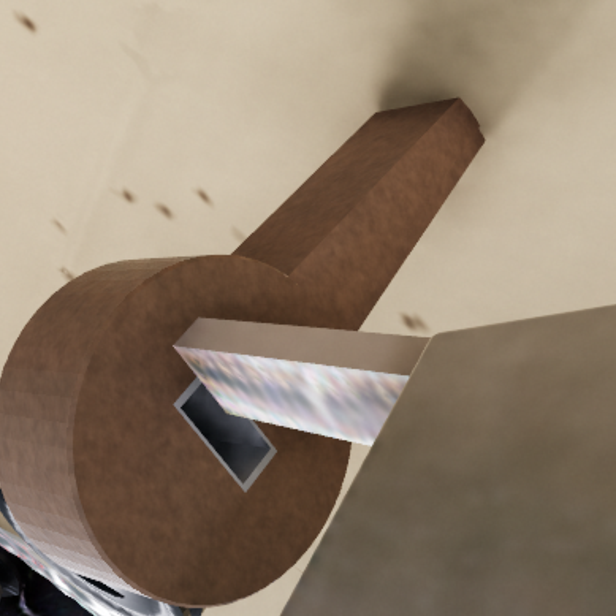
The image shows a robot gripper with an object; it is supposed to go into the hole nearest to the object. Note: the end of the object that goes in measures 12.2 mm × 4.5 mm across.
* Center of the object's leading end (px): (209, 365)
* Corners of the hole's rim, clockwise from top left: (210, 371), (271, 448), (243, 484), (180, 407)
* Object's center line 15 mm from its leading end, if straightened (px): (290, 370)
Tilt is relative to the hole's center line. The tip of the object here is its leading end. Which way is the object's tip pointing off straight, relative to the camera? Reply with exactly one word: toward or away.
away
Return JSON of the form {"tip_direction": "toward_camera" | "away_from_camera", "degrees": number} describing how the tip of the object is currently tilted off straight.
{"tip_direction": "away_from_camera", "degrees": 3.3}
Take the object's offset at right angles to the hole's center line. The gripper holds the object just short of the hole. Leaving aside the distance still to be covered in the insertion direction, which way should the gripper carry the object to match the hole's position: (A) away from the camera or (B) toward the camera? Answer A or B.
A
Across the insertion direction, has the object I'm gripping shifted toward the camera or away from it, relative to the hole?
It has shifted toward the camera.
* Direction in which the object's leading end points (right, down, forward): [-0.63, 0.00, 0.78]
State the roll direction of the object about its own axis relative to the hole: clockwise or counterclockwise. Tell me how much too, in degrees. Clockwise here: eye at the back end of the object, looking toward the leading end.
2.4 deg counterclockwise
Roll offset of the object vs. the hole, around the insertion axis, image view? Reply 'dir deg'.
ccw 2.4
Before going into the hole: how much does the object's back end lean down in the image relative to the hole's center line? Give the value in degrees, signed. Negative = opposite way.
+3.4
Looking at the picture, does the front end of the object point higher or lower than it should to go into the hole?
higher
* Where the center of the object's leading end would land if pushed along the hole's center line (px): (196, 364)
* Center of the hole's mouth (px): (227, 428)
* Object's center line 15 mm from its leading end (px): (282, 378)
